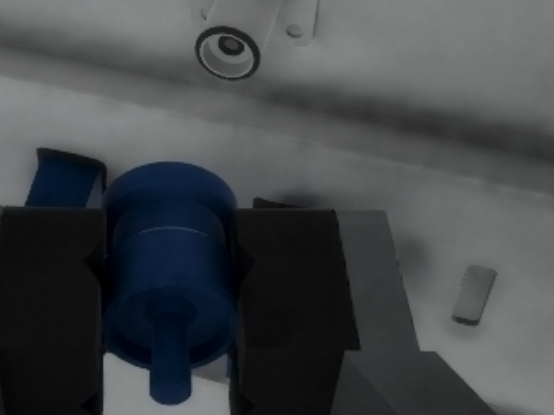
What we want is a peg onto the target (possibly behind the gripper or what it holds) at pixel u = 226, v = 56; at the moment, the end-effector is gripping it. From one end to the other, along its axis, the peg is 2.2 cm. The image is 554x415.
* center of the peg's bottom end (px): (168, 211)
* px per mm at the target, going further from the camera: 6.1
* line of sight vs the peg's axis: 44°
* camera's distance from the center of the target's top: 12.2 cm
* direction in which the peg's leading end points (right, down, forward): [-0.02, -0.57, 0.82]
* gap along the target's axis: 26 mm
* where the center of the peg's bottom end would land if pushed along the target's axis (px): (229, 57)
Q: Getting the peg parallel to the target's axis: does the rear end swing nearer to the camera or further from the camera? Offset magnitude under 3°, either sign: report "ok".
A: further
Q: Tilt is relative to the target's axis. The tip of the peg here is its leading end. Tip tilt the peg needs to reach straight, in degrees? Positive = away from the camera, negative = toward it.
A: -9°
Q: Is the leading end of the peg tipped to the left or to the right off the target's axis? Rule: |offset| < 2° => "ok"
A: left
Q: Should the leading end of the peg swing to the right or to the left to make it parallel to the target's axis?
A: right
